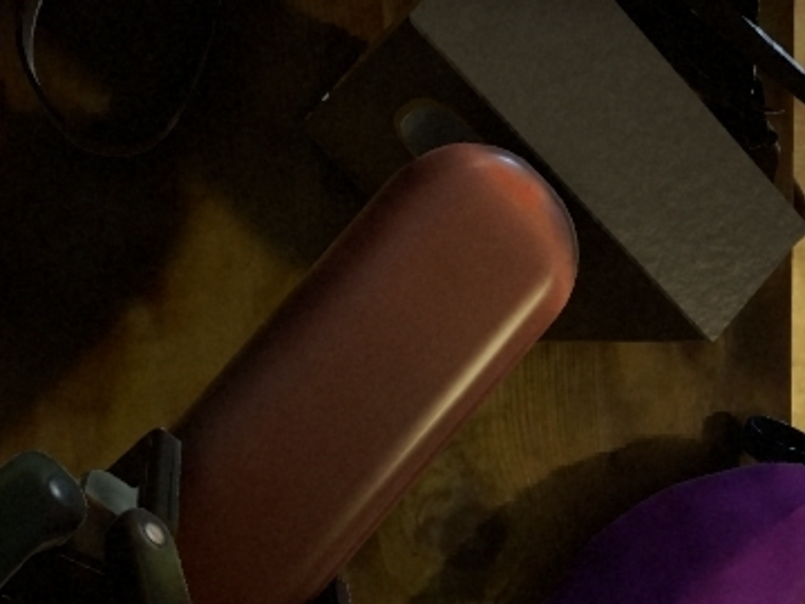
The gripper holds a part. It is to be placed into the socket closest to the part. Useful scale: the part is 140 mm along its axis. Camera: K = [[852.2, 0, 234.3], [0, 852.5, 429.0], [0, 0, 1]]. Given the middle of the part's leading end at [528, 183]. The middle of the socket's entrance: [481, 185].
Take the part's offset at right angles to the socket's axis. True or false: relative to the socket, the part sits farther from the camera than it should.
False
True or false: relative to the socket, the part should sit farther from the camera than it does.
True
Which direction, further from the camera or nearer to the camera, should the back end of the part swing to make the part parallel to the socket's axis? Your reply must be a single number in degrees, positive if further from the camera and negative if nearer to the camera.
+1
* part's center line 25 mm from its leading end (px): [459, 261]
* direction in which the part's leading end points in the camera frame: [0.66, -0.75, 0.05]
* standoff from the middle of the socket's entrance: 3.7 mm
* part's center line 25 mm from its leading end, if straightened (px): [459, 262]
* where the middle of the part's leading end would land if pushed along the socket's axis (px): [538, 171]
